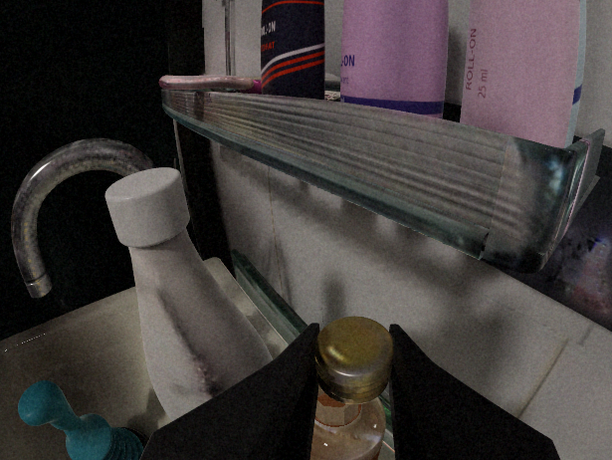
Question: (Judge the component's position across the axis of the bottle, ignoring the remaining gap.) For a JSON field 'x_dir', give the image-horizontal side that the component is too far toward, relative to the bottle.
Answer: right
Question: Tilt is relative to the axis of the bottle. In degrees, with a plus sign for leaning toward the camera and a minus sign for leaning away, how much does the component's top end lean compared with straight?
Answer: +5°
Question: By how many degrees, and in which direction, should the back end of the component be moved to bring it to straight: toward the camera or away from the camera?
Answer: 5°, away from the camera
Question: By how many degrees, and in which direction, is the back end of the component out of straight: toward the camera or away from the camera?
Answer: 5°, toward the camera
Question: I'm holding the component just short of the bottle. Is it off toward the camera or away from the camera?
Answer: It's off toward the camera.
